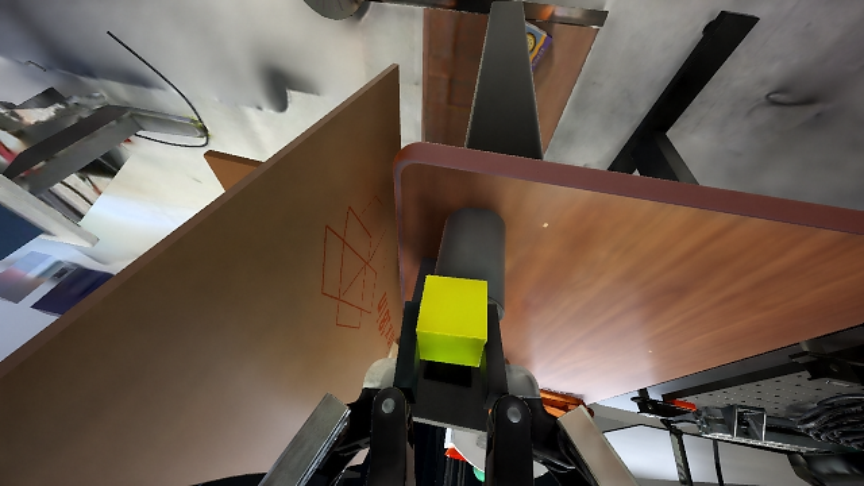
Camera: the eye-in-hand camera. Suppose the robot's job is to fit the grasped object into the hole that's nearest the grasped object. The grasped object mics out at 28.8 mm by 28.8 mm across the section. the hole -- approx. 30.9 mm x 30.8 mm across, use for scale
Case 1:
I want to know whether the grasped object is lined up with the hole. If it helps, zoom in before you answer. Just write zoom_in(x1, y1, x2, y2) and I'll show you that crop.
zoom_in(360, 280, 530, 450)
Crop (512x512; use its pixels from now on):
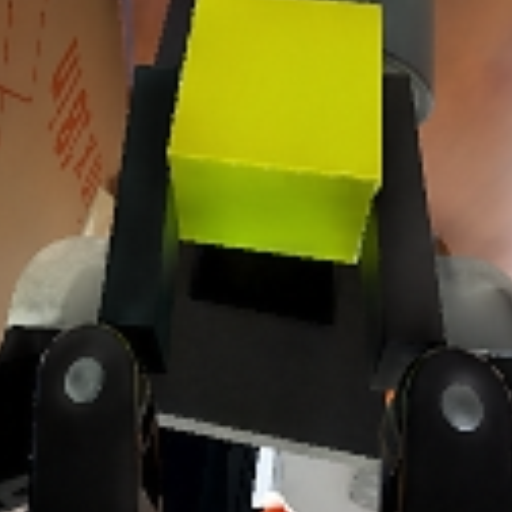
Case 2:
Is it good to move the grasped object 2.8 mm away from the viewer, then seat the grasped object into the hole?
No. Tilt the grasped object's rear end 5 degrees toward the viewer, pivoting on its leading end. Roll it 2 degrees clockwise, as seen from its rear end. Then make that move, and push it straight in.
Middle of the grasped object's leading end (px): [274, 167]
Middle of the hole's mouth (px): [269, 234]
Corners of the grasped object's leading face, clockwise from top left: [203, 83], [361, 101], [357, 265], [177, 241]
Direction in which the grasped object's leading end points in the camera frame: [0.02, 0.69, 0.72]
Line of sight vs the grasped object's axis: 25 degrees
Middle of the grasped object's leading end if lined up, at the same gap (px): [277, 151]
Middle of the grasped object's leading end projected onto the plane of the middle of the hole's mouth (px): [267, 247]
